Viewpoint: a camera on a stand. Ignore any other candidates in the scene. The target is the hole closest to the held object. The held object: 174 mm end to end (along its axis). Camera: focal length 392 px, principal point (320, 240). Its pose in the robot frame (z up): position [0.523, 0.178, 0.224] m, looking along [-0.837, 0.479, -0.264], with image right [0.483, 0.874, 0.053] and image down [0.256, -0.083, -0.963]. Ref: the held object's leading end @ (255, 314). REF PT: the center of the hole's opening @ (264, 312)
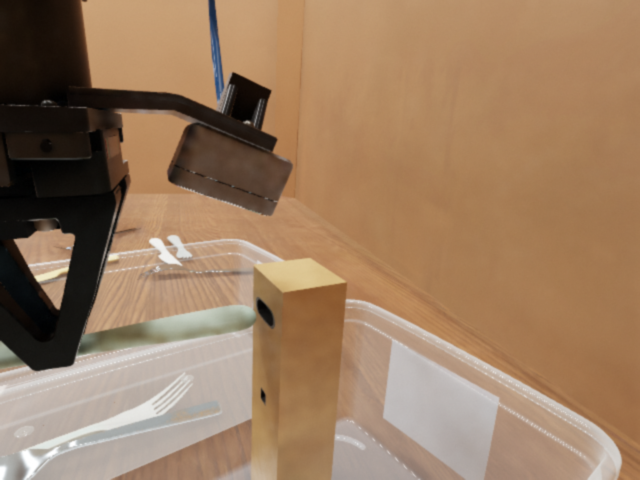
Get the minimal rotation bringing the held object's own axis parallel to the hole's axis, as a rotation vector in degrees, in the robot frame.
[0, 0, 0]
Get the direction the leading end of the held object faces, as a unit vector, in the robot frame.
[-0.01, 1.00, -0.01]
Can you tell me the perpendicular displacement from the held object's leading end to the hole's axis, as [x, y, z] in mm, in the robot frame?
[6.6, 0.0, 3.5]
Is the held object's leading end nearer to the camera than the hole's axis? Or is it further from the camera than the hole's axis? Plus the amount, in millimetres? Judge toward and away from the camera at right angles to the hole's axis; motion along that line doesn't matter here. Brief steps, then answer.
Leading end at (255, 314), hole at (264, 312)
Gap along the axis ≈ 3.0 mm
Pushed straight in, it lands at (260, 313)
Its miss has a component of 4.7 px further from the camera
Scale that way ≈ 0.62 px/mm
Offset = 4.7 / 0.62 = 7.6 mm
So: Further, 7.6 mm
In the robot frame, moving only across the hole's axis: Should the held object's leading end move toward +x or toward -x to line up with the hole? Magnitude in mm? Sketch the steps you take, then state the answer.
Move toward the bottom of the picture ≈ 0.0 mm, along [0.46, 0.00, -0.89]
Move further from the camera ≈ -7.5 mm, along [-0.89, 0.00, -0.46]
x: 0.0 × 0.46 + -7.5 × -0.89 = 6.7 mm
So: +x, 6.7 mm
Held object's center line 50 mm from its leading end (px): (155, 331)
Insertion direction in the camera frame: [0.87, -0.08, 0.48]
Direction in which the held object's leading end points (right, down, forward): [0.87, -0.08, 0.49]
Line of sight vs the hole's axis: 71°
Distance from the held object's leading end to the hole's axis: 7.5 mm
